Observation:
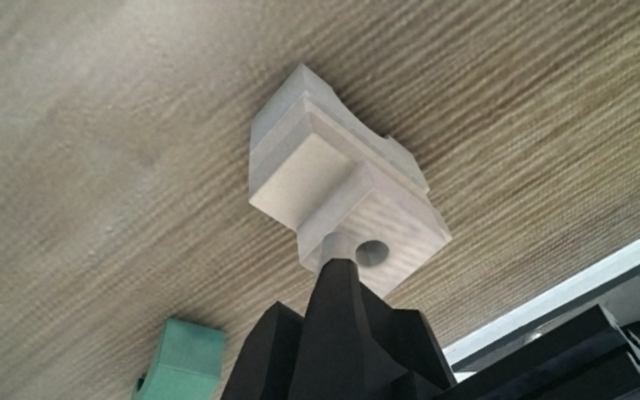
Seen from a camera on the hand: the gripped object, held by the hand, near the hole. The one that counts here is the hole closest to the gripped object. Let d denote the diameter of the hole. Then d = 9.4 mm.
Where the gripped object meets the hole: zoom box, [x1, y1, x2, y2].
[270, 160, 440, 330]
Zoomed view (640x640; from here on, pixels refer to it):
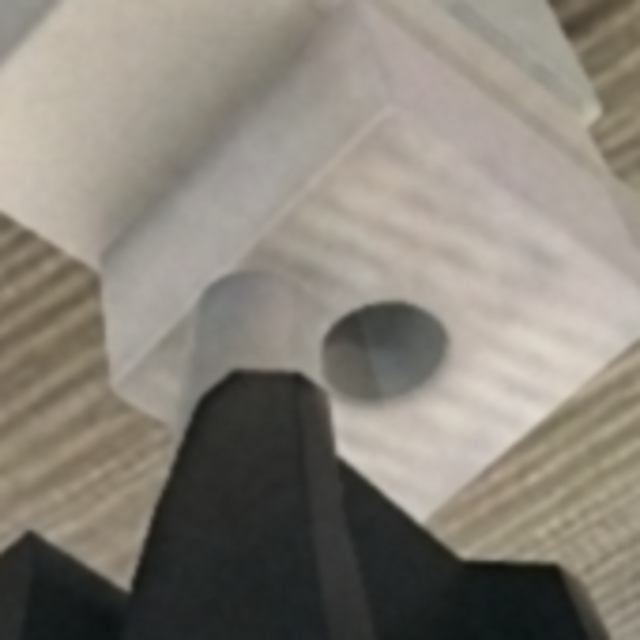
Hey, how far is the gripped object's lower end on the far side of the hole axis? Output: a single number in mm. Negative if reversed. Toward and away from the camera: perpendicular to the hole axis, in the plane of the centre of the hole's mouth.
-7.7
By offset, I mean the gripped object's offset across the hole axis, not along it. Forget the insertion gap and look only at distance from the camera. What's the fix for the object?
Move it away from the camera.
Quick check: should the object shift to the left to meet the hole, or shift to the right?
It should shift to the right.
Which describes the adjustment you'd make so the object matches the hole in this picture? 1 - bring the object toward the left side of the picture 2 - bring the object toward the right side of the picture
2
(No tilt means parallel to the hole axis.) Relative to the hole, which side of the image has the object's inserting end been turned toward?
Right
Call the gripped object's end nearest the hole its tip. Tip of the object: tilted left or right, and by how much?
Right by 10°
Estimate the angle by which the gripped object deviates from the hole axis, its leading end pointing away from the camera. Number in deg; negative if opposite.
5
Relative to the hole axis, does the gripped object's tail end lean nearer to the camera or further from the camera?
nearer
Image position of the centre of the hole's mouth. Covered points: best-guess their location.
(383, 358)
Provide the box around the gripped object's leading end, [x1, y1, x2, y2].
[191, 267, 322, 374]
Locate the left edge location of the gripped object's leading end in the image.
(192, 330)
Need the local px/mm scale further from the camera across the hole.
10.4
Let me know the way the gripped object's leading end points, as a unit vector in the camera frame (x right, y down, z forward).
[0.09, -0.51, 0.86]
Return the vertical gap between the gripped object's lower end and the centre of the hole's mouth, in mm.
2.0 mm
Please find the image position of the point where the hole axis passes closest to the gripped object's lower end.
(388, 376)
